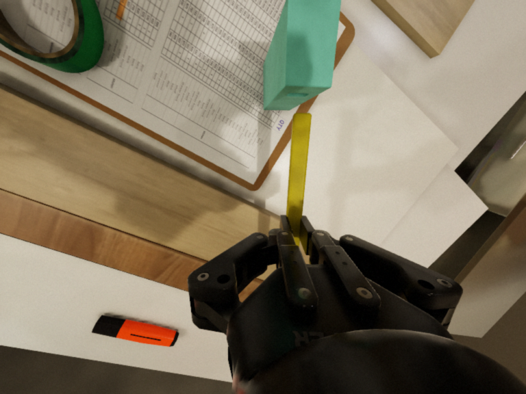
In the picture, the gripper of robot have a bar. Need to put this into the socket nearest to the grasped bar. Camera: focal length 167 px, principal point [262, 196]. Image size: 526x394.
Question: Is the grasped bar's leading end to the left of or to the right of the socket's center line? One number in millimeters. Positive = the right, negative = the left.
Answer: 4.7
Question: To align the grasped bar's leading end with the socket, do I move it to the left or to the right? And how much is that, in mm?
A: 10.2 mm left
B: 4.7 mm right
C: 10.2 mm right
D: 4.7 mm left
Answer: D
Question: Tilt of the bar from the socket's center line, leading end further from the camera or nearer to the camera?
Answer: Further
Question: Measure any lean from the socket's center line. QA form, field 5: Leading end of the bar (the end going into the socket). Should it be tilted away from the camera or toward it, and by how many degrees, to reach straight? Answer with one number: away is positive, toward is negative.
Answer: -4°
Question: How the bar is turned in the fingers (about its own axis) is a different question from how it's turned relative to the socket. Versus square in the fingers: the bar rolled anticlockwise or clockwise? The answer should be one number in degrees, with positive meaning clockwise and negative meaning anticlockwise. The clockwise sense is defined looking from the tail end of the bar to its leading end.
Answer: -1
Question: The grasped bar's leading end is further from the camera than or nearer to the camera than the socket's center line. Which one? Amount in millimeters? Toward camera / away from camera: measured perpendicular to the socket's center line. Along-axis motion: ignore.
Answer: Hard to tell from this view: somewhere between 7.0 mm nearer and 8.0 mm further. I'd look again from closer, or from another side.
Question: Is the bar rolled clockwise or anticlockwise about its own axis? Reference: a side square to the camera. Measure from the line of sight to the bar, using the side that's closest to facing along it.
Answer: Clockwise
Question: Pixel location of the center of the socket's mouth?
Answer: [297, 94]
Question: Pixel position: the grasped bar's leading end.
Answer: [302, 113]
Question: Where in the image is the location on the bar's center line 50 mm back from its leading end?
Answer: [297, 173]
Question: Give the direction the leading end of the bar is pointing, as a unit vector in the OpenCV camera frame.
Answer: [0.02, -0.96, -0.27]
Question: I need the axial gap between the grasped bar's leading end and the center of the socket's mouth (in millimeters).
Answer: 13.4 mm
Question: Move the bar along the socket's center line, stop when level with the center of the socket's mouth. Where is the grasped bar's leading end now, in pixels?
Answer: [303, 95]
